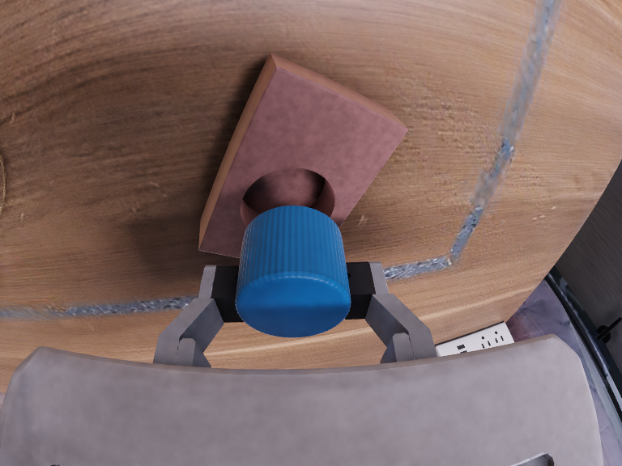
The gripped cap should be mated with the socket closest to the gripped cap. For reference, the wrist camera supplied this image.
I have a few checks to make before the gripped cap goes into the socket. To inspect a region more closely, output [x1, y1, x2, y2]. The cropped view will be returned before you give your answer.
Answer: [170, 70, 420, 320]
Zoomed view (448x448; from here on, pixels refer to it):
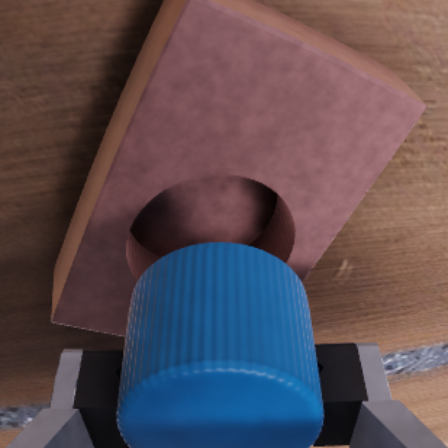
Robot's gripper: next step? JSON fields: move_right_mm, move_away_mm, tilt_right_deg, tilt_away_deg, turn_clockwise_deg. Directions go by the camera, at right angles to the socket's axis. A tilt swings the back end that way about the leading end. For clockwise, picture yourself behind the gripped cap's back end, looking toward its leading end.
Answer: {"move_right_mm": 2.0, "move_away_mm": 2.6, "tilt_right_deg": 9, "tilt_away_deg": 3, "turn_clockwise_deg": 0}
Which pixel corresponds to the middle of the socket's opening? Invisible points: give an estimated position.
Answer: [212, 247]
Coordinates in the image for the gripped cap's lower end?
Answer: [219, 312]
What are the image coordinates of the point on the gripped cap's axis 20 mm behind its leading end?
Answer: [219, 379]
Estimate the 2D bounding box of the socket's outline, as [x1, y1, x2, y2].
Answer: [126, 174, 295, 307]
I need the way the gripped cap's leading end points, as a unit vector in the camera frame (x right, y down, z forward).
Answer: [-0.05, -0.68, 0.73]
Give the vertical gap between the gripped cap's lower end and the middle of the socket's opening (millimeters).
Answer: 26.3
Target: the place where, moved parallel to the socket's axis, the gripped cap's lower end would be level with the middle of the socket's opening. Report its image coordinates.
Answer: [203, 241]
